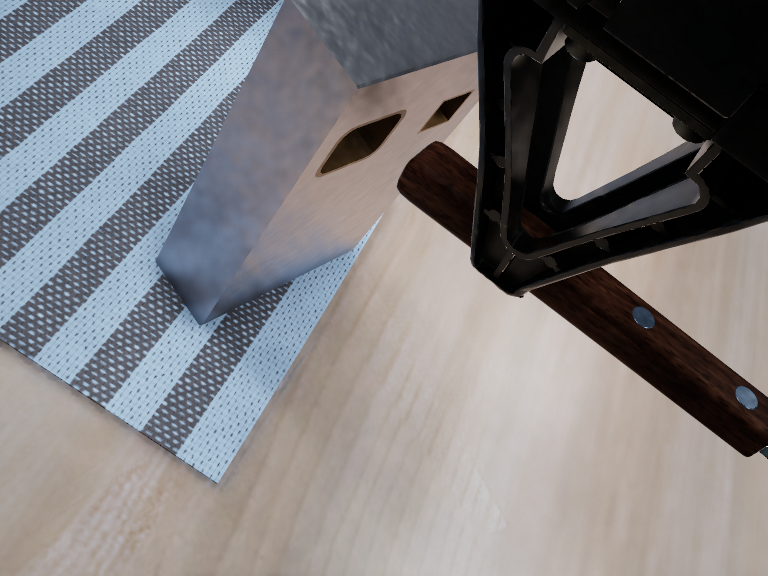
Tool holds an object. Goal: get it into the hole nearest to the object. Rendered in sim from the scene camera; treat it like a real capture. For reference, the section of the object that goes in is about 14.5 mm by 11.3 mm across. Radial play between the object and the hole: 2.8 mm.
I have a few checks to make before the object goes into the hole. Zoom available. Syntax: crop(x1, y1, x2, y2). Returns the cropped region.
crop(270, 40, 520, 290)
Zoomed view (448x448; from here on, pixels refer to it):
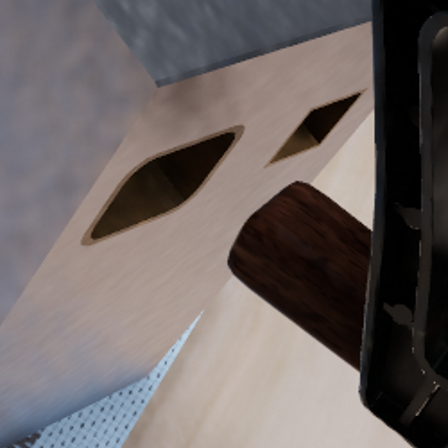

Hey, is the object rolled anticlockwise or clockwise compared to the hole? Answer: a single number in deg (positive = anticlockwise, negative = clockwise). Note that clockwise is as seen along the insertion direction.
1

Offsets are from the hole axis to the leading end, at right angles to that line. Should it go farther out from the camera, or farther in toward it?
Farther in toward the camera, 4.5 mm.

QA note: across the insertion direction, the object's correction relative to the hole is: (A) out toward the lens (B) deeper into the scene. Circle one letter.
A

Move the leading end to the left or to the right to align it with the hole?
Left

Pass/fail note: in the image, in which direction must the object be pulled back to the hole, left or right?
Left

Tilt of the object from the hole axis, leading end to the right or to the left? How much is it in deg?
15° left

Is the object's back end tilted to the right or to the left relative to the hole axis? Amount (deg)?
15° right
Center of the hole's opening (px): (163, 185)
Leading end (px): (258, 219)
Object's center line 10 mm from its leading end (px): (318, 265)
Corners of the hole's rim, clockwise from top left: (137, 164), (245, 126), (186, 204), (81, 245)

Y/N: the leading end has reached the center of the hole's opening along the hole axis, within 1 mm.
No
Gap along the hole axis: 0.0101 m
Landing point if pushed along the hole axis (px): (212, 159)
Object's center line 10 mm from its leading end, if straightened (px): (303, 278)
